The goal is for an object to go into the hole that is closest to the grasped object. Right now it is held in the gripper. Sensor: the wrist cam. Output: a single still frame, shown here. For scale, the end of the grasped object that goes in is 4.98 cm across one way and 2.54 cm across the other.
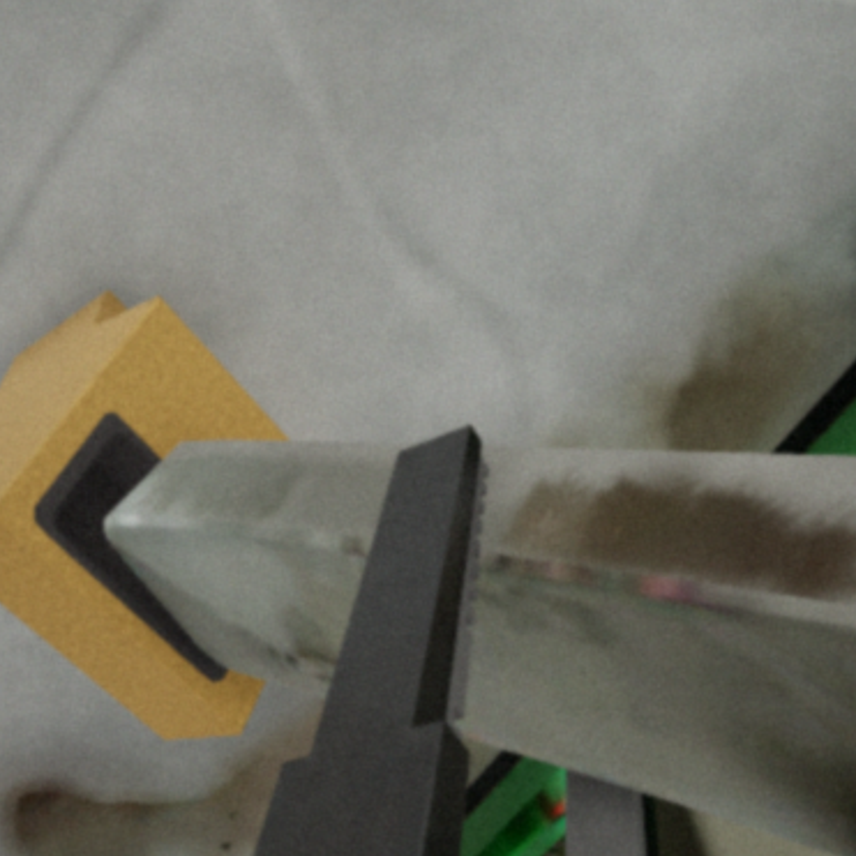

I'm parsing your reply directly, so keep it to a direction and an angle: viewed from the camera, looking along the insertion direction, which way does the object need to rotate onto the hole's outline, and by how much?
counterclockwise 5°
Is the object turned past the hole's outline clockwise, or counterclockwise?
clockwise
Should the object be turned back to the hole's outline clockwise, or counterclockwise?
counterclockwise
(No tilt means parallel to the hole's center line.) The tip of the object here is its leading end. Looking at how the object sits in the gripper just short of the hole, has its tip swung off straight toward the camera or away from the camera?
Its tip has swung 9° away from the camera.
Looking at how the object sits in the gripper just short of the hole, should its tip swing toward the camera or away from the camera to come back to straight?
Its tip should swing 9° toward the camera.
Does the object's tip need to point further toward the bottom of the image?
Yes
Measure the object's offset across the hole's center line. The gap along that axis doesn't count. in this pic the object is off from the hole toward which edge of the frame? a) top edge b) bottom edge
b
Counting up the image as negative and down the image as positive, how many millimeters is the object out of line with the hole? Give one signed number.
+2.7 mm
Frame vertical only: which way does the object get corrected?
Toward the top
